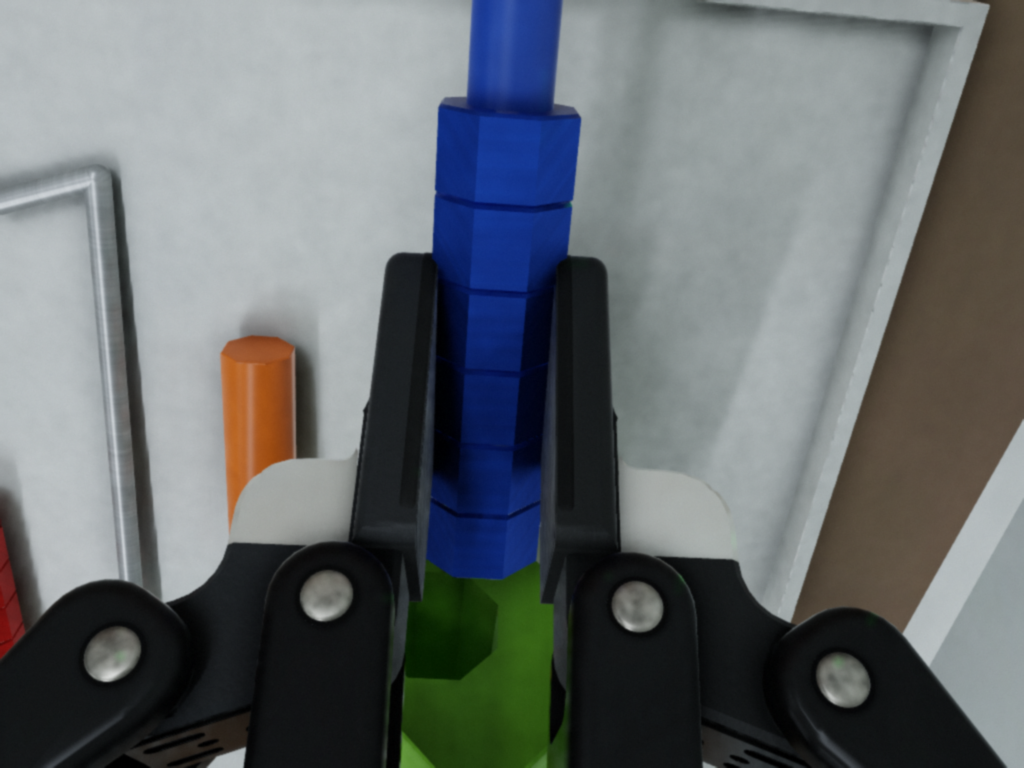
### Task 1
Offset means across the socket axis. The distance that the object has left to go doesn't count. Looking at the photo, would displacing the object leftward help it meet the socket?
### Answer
Yes
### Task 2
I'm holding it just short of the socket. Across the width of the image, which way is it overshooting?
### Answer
To the right.
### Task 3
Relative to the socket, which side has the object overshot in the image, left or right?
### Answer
Right
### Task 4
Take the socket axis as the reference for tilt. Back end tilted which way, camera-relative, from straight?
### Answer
Away from the camera.
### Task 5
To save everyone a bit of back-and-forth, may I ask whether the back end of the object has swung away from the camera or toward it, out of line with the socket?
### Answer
Away
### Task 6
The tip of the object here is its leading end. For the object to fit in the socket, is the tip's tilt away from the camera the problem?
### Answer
No
